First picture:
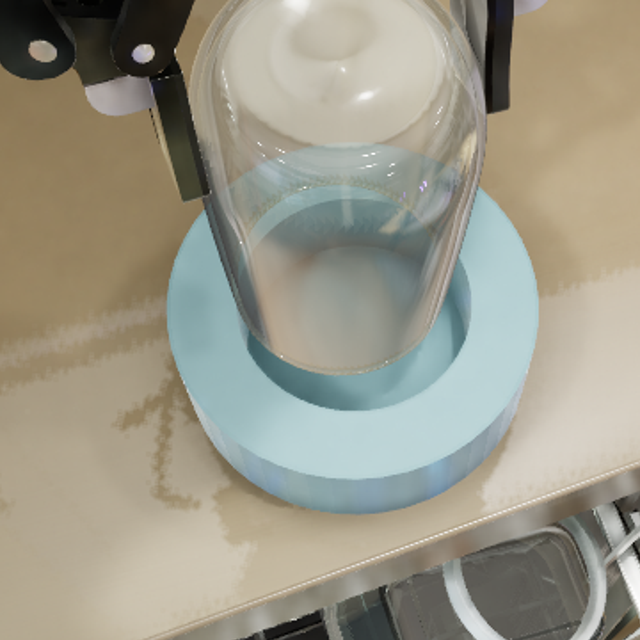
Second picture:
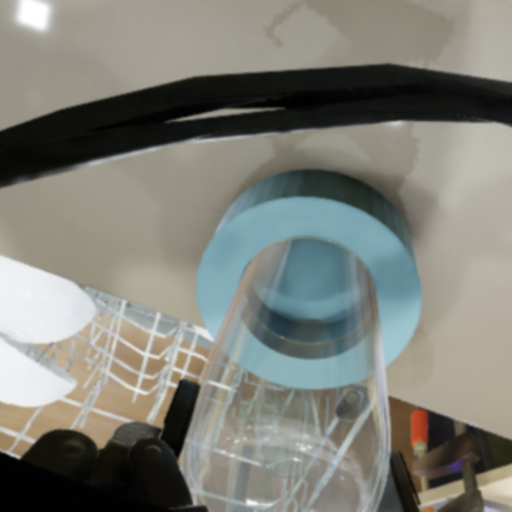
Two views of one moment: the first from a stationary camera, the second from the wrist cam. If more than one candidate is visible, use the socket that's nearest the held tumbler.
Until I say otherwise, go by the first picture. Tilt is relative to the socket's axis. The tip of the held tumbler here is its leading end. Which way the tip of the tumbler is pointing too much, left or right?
It points too much to the left.
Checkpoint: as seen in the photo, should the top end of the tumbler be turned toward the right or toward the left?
left
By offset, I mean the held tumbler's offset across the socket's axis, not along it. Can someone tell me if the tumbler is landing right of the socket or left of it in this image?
It's landing left of it.
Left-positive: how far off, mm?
4 mm
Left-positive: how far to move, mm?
-4 mm
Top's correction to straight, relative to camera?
2° away from the camera.
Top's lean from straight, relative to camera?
2° toward the camera.
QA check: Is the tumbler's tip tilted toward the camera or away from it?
The tip is tilted 2° away from the camera.
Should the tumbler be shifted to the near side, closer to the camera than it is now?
Yes
